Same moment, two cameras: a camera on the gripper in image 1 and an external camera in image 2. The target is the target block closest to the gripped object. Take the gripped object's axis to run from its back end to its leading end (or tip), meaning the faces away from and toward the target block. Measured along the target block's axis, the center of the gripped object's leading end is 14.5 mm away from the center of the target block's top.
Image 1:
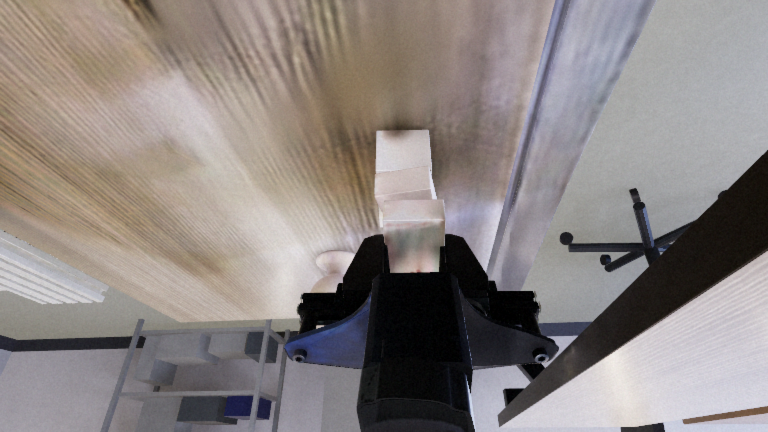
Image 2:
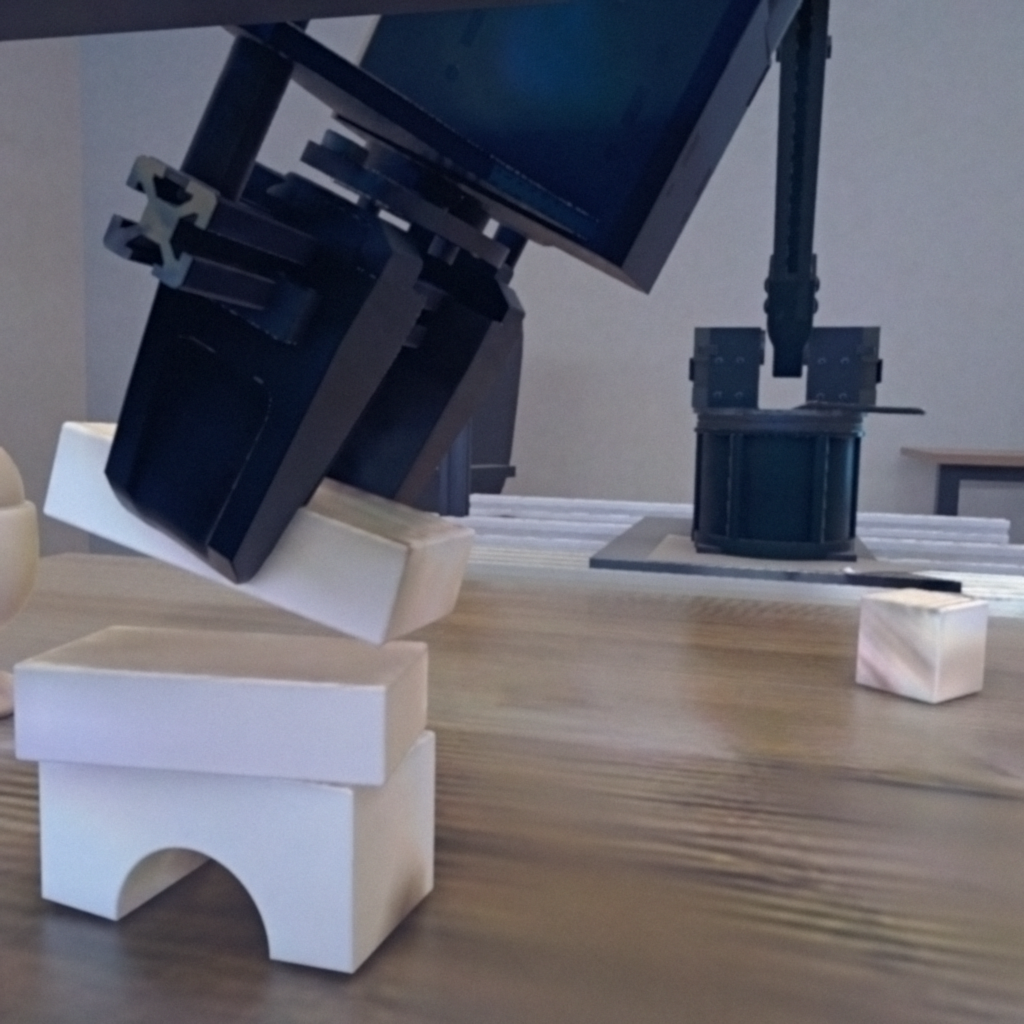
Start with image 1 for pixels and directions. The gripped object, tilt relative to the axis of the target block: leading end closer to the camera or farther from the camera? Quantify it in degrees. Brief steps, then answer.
If it were straight, the gripped object would be seen about 62° from end-on
It's seen about 47° from end-on
Its back end leans 62 - 47 = 15° closer to the camera, so its leading end points farther from the camera
Answer: 15° farther
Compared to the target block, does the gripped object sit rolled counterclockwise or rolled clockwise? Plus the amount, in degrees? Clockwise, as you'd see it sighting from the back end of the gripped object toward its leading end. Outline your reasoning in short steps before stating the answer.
Across its leading end, its midline runs from [387, 242] to [442, 241]
Matched to the target block, that would run from [388, 245] to [441, 238]
So it's rolled about 10° clockwise
Answer: 10° clockwise
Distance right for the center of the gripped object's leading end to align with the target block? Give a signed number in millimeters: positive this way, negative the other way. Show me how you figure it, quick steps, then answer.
Leading end at [414, 241], target block at [412, 222]
Gap along the axis ≈ 14.5 mm
Pushed straight on, it lands at [413, 218]
Its miss has a component of 1.2 px right
Scale that way ≈ 1.8 px/mm
Offset = 1.2 / 1.8 = 0.7 mm
Answer: -0.7
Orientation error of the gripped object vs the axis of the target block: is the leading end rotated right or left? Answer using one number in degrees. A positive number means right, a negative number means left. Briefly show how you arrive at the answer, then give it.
Leading end at [414, 241]
10 mm back along its center line: [414, 255]
If it were straight, that would be at [415, 258]
The difference has a component of 0.4 px left
At about 1.95 px/mm, that's 0.4 / 1.95 = 0.2 mm
Its back end leans asin(0.2 / 10) = 1° that way, so its leading end points right
Answer: +1
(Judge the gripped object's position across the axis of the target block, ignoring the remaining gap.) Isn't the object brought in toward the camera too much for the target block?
Yes
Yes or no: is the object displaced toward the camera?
Yes
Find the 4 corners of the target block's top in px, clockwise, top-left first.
[373, 196], [431, 188], [445, 243], [398, 248]
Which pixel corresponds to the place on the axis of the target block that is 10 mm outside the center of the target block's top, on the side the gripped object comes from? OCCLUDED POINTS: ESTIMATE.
[413, 238]
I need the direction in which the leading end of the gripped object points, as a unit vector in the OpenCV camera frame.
[0.05, -0.68, 0.73]
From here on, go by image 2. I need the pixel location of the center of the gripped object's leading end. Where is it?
[254, 566]
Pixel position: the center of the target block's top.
[233, 652]
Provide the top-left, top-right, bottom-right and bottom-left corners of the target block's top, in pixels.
[7, 664], [111, 624], [430, 641], [387, 687]
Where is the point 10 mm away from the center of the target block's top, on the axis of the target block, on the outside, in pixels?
[233, 591]
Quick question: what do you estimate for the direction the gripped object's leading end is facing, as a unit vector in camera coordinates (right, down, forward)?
[-0.28, 0.95, 0.15]
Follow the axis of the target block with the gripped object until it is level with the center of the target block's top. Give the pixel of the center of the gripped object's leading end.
[254, 655]
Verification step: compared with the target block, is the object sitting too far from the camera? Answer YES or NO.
NO
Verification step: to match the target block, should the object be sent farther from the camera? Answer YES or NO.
YES
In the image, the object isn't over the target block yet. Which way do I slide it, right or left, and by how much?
Left, 3.4 mm
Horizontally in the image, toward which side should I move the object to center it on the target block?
The left.
